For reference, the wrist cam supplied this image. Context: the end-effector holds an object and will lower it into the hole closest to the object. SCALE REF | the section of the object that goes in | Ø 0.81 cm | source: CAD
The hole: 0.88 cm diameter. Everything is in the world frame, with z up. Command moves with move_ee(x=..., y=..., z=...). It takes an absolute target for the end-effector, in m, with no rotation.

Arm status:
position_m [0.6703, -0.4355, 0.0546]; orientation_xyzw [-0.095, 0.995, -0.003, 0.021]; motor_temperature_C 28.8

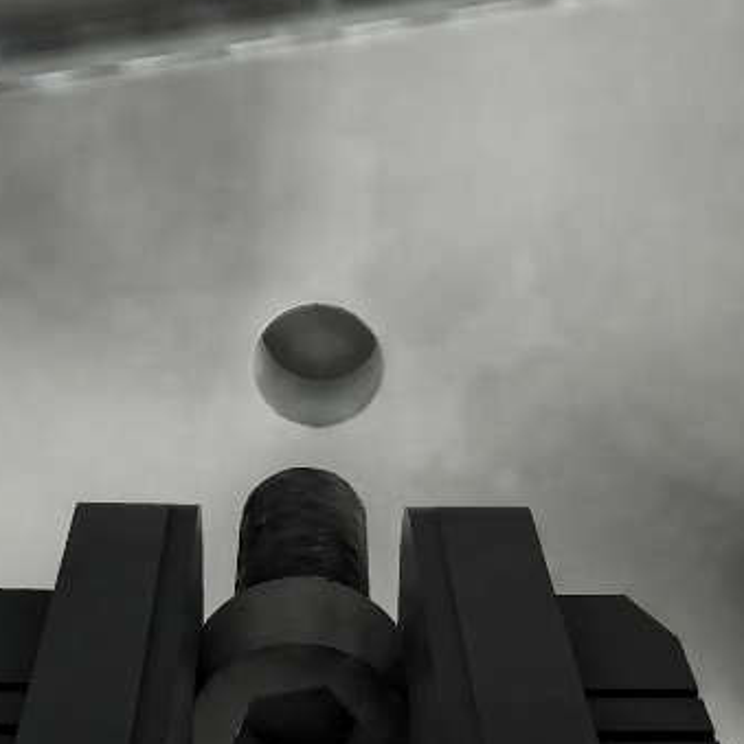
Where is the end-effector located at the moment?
[0.6703, -0.4355, 0.0546]

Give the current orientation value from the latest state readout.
[-0.095, 0.995, -0.003, 0.021]

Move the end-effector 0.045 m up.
move_ee(x=0.6703, y=-0.4355, z=0.0996)
